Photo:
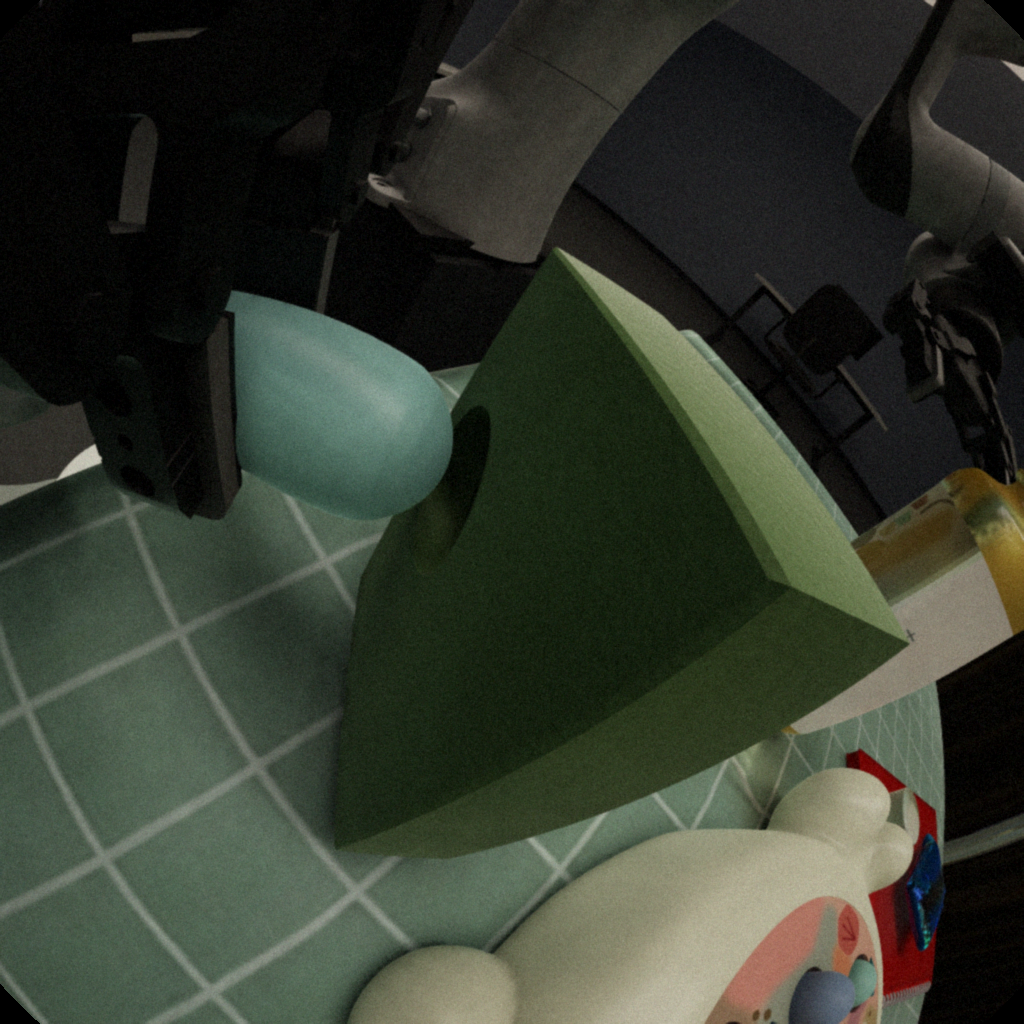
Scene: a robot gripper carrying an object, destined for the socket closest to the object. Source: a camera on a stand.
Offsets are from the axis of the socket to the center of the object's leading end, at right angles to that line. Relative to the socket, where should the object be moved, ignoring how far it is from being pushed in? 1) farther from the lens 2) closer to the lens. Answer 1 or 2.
2

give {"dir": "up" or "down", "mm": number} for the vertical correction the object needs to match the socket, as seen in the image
{"dir": "down", "mm": 2.5}

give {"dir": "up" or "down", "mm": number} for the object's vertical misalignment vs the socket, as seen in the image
{"dir": "up", "mm": 2.5}

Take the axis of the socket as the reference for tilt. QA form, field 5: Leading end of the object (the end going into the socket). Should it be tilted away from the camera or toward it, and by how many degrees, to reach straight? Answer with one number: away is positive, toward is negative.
4°

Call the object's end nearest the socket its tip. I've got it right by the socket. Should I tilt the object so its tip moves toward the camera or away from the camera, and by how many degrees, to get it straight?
Tip away from the camera, 4°

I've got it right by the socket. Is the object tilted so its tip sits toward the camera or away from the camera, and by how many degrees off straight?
Tip toward the camera, 4°

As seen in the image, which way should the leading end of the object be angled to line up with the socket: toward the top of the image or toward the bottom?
top
